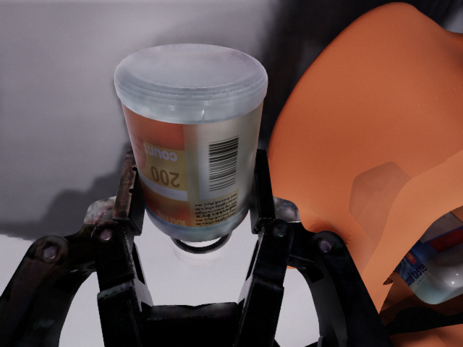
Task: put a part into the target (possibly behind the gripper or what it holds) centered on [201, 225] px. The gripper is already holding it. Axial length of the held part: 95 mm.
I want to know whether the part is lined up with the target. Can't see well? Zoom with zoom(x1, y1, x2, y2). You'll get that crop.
zoom(60, 67, 340, 347)
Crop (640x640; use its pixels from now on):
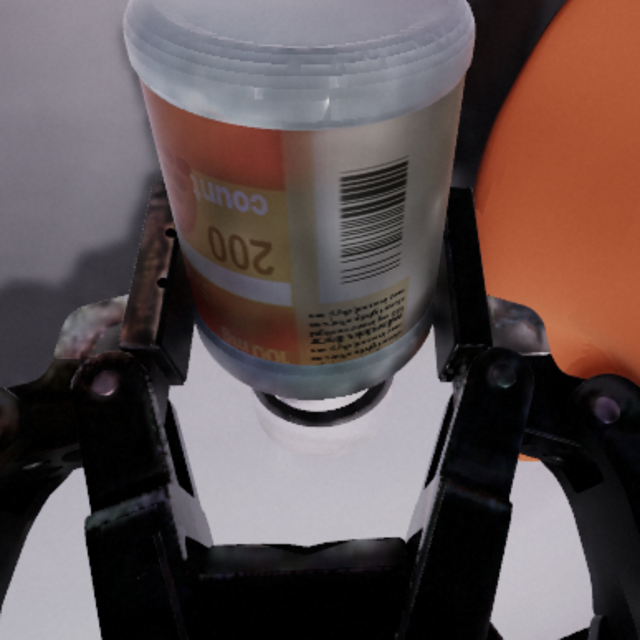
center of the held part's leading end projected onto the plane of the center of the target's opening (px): (321, 368)
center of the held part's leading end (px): (320, 360)
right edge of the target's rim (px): (389, 358)
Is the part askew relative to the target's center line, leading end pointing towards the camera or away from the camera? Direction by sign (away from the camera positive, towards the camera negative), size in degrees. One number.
-1
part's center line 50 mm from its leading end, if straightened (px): (316, 212)
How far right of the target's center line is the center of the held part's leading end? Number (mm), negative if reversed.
-0.6
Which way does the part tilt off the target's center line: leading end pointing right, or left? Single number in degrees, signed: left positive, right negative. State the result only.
-1
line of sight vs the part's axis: 38°
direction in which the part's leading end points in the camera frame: [-0.05, 0.75, 0.65]
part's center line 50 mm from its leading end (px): (314, 209)
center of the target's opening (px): (323, 362)
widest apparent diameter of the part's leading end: 118 px
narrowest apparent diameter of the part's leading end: 94 px
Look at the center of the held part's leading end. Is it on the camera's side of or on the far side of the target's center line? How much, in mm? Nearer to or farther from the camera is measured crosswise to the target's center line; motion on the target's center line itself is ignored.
camera's side, 2.1 mm
